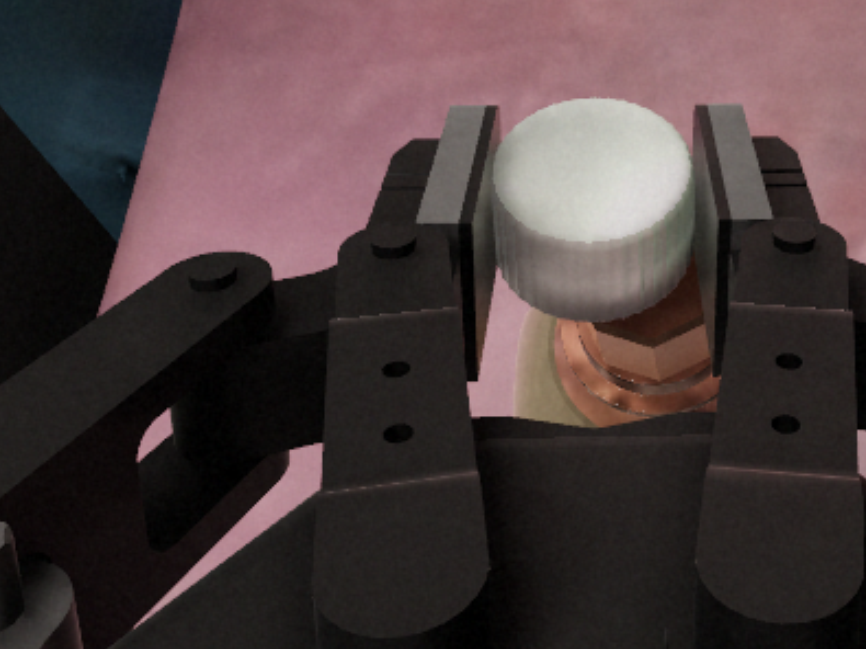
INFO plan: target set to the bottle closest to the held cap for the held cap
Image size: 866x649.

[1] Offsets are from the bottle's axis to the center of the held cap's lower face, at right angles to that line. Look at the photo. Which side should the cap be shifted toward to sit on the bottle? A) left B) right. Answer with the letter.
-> B

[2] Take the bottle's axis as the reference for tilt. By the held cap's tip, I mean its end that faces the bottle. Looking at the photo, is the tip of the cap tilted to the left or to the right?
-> To the left.

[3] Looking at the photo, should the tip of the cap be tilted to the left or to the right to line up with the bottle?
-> To the right.

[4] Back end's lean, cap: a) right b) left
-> a

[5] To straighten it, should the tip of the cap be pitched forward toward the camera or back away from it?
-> The tip should be pitched back away from the camera.

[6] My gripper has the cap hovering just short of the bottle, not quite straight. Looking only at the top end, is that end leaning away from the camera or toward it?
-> Away from the camera.

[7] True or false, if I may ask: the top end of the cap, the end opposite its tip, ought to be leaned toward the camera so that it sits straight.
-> True
